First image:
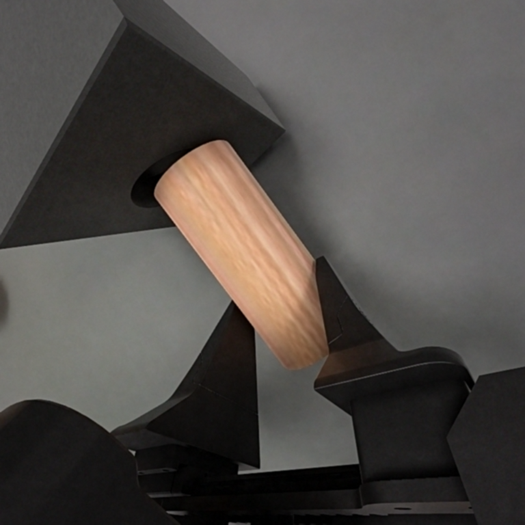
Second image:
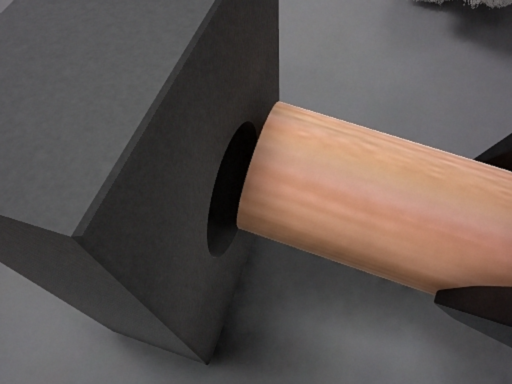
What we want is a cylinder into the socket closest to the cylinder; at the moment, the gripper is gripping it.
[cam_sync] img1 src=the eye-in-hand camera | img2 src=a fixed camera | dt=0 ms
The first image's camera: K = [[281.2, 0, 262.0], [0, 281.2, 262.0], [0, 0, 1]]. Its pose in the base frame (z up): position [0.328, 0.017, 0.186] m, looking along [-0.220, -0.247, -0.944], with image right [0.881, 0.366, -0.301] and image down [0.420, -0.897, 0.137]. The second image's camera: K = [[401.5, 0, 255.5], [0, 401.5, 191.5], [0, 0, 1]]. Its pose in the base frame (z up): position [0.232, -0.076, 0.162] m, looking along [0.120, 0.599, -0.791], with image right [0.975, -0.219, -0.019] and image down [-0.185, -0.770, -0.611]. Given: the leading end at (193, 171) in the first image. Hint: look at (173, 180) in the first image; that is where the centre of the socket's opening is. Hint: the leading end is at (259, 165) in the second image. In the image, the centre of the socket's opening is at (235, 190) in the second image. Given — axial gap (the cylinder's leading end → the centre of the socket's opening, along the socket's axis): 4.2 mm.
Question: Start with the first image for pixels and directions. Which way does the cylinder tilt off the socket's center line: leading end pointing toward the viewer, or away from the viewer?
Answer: Toward
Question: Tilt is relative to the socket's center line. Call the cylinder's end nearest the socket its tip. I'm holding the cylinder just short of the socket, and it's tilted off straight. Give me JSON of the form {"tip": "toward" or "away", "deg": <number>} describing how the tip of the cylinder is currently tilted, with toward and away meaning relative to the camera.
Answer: {"tip": "toward", "deg": 6.4}
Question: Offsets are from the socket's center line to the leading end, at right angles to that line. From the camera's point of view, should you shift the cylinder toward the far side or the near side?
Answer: The far side
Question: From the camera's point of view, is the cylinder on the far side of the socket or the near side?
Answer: The near side
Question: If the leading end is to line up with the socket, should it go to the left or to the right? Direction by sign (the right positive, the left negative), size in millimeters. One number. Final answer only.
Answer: -10.3
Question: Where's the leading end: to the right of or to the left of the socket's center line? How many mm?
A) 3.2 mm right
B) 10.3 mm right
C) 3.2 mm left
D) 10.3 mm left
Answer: B
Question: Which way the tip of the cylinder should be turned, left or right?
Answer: It should be turned to the right.
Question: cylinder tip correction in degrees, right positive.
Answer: 2.7
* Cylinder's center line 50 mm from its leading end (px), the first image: (255, 255)
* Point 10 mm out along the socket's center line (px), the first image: (184, 196)
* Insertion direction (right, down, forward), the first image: [-0.56, -0.82, 0.06]
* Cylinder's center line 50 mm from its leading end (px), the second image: (407, 213)
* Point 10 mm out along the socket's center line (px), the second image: (265, 197)
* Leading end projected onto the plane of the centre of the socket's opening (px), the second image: (246, 162)
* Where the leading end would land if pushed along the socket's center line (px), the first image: (188, 164)
